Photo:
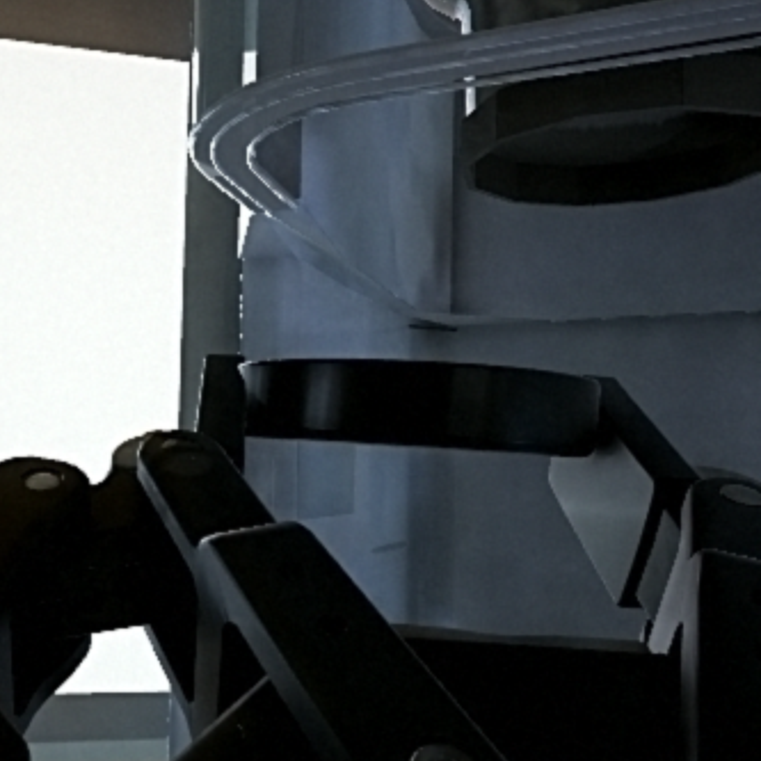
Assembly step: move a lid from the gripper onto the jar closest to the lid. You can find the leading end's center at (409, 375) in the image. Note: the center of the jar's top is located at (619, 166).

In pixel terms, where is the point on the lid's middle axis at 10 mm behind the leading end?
(406, 435)

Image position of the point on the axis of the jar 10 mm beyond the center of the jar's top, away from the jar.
(618, 224)

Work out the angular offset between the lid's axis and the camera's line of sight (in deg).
86 degrees

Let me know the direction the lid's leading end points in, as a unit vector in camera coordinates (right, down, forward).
[0.06, -1.00, 0.02]

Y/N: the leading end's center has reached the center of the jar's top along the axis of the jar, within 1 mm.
no

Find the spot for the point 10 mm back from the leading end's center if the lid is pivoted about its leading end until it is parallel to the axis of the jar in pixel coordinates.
(408, 435)

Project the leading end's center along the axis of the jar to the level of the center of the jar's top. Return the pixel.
(415, 159)

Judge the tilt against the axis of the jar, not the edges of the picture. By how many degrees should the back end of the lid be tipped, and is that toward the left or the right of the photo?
2°, toward the right.

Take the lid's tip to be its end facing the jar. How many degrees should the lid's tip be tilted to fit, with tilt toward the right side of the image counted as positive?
-2°
